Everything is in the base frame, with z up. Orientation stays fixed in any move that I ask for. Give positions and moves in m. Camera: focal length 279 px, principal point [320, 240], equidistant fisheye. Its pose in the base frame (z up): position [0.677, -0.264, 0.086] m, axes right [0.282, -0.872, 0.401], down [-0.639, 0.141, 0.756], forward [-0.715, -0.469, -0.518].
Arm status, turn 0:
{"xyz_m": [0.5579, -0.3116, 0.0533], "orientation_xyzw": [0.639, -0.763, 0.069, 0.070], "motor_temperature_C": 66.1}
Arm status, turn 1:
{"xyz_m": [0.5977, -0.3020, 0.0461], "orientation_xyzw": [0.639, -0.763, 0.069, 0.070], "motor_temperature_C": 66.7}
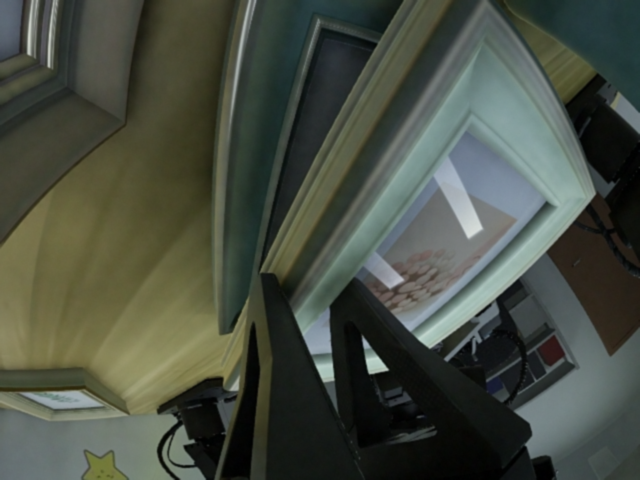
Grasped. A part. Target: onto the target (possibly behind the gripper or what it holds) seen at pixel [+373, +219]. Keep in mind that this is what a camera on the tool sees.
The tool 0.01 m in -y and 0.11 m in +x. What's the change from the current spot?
[0.1100, -0.0100, 0.0000]

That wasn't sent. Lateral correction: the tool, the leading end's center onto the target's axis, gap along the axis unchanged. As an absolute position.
[0.6108, -0.2902, 0.0461]

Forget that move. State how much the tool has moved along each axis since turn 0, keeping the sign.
[0.0398, 0.0096, -0.0072]
